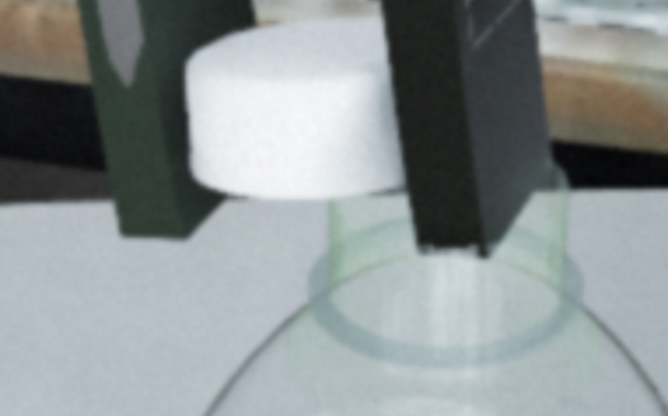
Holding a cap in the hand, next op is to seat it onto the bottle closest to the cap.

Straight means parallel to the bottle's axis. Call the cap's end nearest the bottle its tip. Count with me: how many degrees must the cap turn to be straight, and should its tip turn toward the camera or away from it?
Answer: 11.6 degrees, away from the camera.
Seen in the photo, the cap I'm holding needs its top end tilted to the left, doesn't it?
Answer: No
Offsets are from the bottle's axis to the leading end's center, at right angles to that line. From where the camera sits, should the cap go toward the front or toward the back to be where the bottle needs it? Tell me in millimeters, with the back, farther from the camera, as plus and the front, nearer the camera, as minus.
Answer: -4.7 mm
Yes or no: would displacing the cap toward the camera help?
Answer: Yes
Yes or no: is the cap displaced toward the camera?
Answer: No
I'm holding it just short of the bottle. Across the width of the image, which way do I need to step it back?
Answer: To the right.
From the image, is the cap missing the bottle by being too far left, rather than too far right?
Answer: Yes
